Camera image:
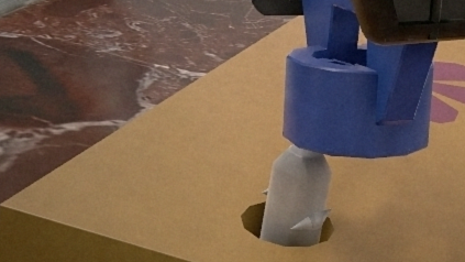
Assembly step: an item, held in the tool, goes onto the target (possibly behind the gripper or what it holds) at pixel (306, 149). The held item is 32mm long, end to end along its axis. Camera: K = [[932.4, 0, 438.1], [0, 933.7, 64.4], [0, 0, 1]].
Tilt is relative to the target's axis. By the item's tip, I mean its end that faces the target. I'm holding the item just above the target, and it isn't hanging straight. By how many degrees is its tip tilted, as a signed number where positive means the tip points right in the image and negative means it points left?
7.3°
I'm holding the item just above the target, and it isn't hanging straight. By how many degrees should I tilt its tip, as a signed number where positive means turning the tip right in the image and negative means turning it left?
-7.3°
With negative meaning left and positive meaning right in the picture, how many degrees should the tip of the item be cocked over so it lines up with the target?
-7.3°
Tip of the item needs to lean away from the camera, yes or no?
Yes
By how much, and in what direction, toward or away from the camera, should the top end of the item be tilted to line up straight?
7.2° toward the camera
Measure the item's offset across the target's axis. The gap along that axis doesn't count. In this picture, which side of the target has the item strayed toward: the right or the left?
It has strayed toward the right.
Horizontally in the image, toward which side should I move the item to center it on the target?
The left.
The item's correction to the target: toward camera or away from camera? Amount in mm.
Away from camera, 6 mm.
